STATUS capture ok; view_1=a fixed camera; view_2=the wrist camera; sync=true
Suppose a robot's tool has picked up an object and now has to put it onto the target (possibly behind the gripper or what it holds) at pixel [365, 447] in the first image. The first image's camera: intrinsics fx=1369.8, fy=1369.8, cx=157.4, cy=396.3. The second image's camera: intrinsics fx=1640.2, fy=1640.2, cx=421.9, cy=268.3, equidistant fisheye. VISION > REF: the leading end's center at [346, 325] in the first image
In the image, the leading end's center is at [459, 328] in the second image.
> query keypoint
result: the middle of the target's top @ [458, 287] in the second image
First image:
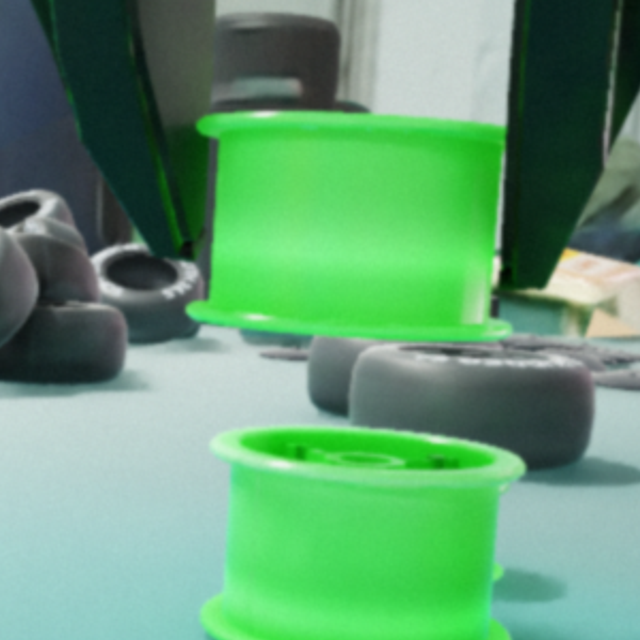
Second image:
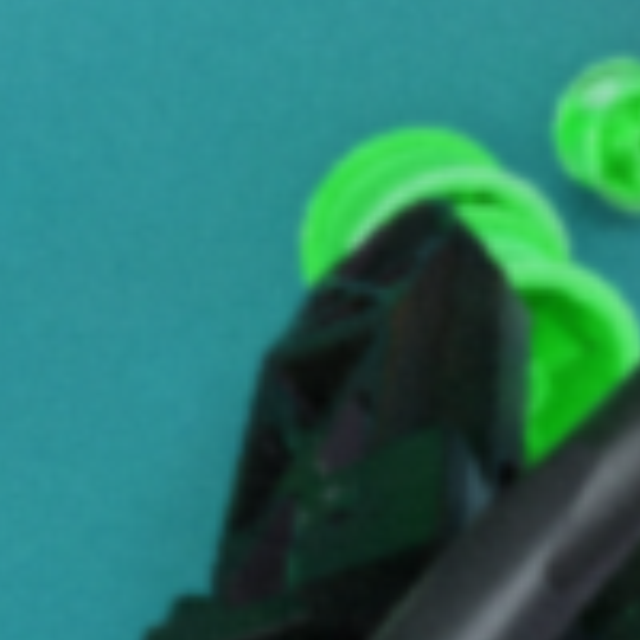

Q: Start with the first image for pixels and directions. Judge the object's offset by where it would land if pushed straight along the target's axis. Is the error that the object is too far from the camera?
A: No
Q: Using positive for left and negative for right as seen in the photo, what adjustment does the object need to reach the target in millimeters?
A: -2.9 mm
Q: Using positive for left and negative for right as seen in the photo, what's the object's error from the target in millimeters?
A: +2.9 mm
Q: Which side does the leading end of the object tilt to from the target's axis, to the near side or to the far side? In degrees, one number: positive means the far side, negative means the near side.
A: 1
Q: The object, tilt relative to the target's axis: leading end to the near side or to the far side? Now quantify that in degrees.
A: far side, 1°
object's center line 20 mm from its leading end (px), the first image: [360, 133]
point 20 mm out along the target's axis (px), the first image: [378, 263]
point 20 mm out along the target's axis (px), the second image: [512, 343]
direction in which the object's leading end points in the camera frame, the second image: [-0.32, -0.36, 0.88]
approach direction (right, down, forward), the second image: [-0.32, -0.35, 0.88]
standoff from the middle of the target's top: 13.3 mm
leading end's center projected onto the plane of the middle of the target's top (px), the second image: [425, 291]
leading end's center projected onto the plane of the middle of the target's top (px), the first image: [337, 450]
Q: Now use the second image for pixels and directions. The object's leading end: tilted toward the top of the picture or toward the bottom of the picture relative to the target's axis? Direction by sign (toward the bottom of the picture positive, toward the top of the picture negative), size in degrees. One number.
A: -1
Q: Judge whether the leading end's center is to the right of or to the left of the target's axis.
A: left
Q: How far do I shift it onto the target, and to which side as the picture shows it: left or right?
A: 4.7 mm to the right
